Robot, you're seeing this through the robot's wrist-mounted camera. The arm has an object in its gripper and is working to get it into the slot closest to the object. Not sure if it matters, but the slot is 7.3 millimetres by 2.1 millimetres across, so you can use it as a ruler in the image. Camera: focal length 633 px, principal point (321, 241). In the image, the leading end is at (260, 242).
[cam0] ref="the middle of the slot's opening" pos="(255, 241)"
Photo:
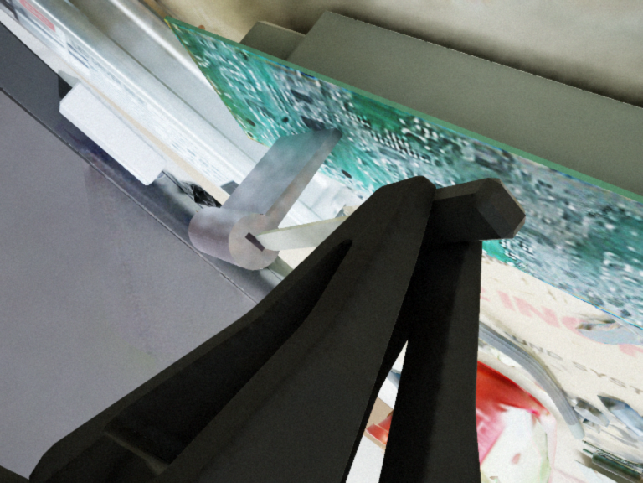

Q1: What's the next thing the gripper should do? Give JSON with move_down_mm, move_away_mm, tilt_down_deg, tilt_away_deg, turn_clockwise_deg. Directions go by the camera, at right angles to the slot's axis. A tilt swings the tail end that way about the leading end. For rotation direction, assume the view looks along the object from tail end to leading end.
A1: {"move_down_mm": 0.2, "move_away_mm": -0.4, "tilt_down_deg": 7, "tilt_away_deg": 4, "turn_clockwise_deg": -7}

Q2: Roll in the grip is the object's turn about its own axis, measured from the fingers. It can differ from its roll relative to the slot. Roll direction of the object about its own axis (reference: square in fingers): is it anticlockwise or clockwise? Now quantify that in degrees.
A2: 10.8 degrees clockwise

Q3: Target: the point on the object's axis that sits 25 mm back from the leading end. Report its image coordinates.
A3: (289, 238)

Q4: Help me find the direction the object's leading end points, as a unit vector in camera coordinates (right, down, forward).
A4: [-0.40, 0.05, 0.91]

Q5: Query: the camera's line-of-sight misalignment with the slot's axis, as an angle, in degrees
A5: 20.3

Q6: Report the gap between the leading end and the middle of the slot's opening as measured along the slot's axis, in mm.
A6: 3.2

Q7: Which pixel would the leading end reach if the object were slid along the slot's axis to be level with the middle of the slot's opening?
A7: (257, 241)
